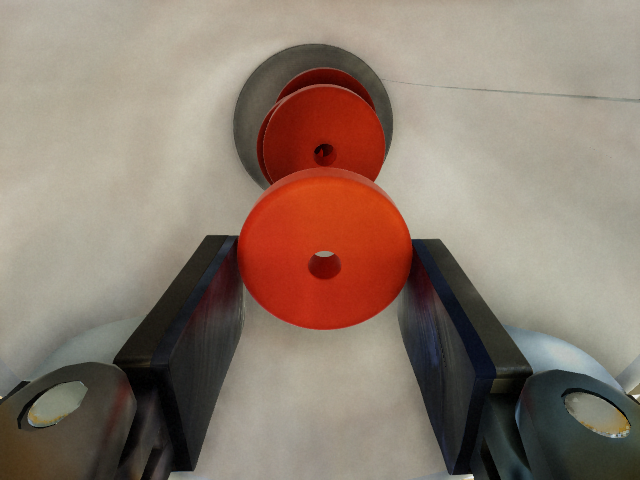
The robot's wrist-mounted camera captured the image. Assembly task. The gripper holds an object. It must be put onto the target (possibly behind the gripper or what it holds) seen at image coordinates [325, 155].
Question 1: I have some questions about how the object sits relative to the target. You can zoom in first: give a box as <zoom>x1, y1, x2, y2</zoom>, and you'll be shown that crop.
<zoom>140, 30, 520, 410</zoom>
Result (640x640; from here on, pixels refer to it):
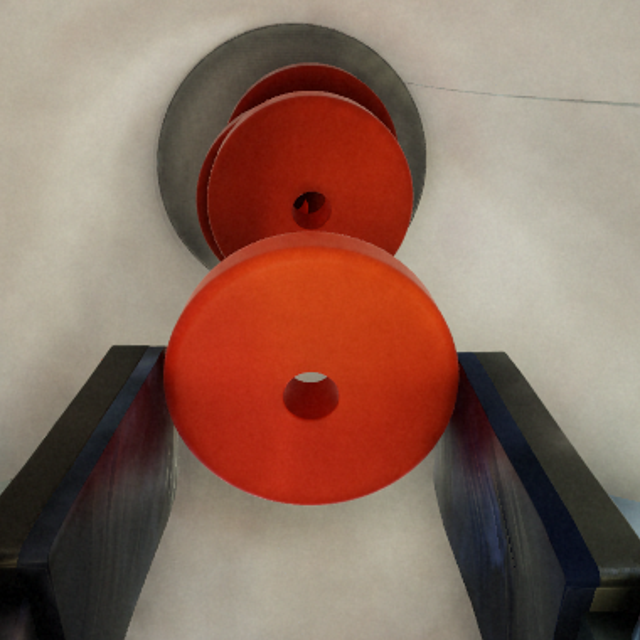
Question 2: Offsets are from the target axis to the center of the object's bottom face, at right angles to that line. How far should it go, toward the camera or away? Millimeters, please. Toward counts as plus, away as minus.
+11 mm
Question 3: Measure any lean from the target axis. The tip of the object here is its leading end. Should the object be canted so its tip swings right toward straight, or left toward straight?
Left
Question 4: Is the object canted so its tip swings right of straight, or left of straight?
Right
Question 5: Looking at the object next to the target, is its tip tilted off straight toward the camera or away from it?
Its tip is tilted off away from the camera.
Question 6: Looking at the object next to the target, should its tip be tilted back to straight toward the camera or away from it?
Its tip should be tilted back toward the camera.
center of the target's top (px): (311, 211)
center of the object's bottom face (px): (310, 360)
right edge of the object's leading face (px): (443, 341)
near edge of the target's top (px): (294, 99)
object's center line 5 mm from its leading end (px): (310, 377)
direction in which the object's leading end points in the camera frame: [0.00, -0.45, 0.89]
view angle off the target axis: 18°
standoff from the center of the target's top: 32 mm
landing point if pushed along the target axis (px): (299, 270)
